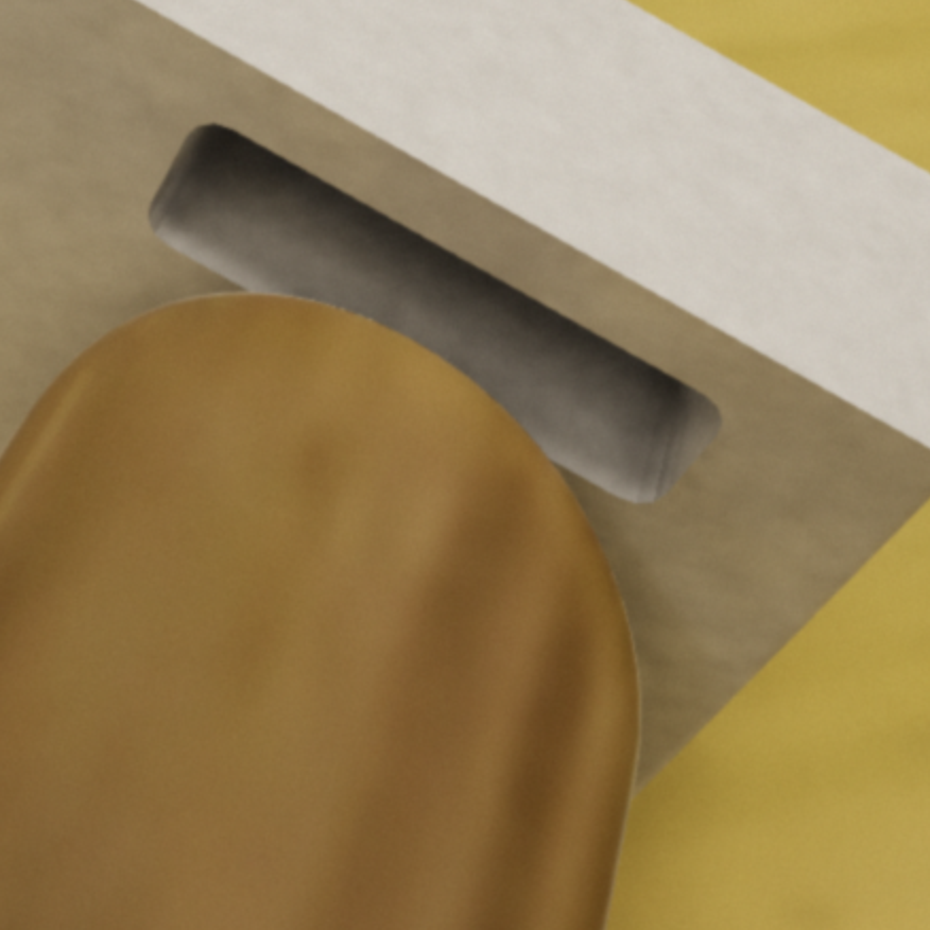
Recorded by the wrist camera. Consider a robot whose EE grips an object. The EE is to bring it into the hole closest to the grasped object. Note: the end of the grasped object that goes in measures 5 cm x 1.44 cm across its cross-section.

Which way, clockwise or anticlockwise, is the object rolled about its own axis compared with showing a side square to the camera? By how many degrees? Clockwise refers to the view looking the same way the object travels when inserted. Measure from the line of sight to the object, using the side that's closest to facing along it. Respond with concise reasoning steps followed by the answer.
Across its leading end, its midline runs from [314, 333] to [488, 448]
Square to the camera, that would run from [304, 351] to [500, 431]
So it's rolled about 15° clockwise
Answer: 15° clockwise

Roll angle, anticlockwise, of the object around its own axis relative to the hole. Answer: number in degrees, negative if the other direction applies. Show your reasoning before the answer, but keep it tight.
Across its leading end, its midline runs from [314, 333] to [488, 448]
Matched to the hole, that would run from [309, 339] to [493, 442]
So it's rolled about 6° clockwise
Answer: -6

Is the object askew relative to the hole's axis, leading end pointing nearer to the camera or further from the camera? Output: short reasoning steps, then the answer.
If it were straight, the object would be seen about 47° from end-on
It's seen about 45° from end-on
Its back end leans 47 - 45 = 2° nearer to the camera, so its leading end points further from the camera
Answer: Further

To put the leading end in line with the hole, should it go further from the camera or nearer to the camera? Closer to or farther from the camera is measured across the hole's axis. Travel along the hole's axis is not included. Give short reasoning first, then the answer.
Leading end at [402, 391], hole at [431, 318]
Gap along the axis ≈ 6.9 mm
Pushed straight in, it lands at [425, 334]
Its miss has a component of 16.6 px further from the camera
Scale that way ≈ 8.63 px/mm
Offset = 16.6 / 8.63 = 1.9 mm
Answer: Nearer
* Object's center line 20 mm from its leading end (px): [327, 578]
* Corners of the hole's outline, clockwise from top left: [199, 110], [736, 412], [649, 514], [137, 228]
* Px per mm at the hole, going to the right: 11.9
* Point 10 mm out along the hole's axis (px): [397, 402]
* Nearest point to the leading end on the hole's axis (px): [408, 375]
